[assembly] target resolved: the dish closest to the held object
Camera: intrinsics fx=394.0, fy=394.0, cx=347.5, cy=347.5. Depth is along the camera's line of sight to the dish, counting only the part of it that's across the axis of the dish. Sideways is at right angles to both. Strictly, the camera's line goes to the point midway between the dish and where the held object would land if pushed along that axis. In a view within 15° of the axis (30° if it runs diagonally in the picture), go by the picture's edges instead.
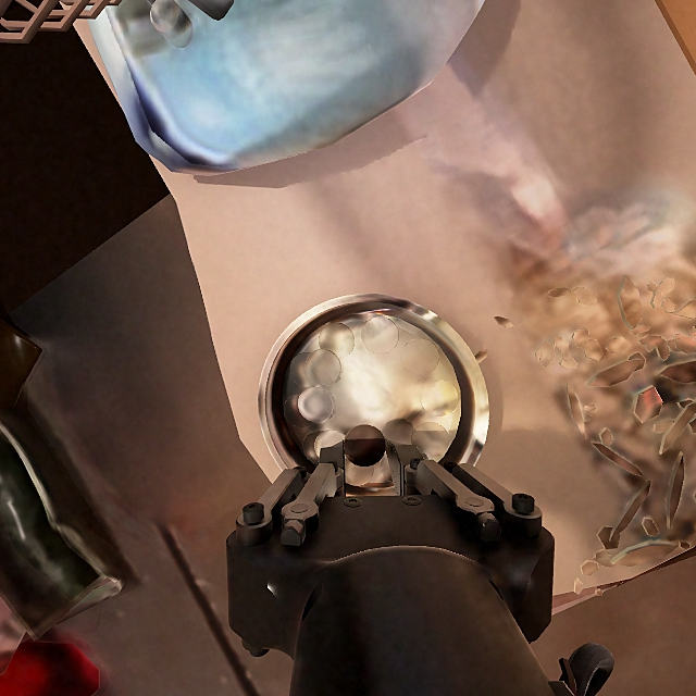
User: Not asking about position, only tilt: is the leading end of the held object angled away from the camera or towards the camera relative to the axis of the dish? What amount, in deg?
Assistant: away, 7°

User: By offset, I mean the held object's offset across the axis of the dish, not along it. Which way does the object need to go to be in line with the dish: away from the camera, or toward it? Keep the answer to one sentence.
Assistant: It needs to go toward the camera.

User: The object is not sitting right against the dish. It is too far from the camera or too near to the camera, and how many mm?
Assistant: Too far from the camera, by 10.7 mm.
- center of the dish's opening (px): x=367, y=410
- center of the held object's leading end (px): x=364, y=445
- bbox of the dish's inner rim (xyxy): [264, 301, 479, 511]
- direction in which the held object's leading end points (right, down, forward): [-0.02, -0.10, 0.99]
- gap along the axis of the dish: 26.3 mm
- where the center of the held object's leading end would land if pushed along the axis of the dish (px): x=370, y=429
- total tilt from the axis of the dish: 12°
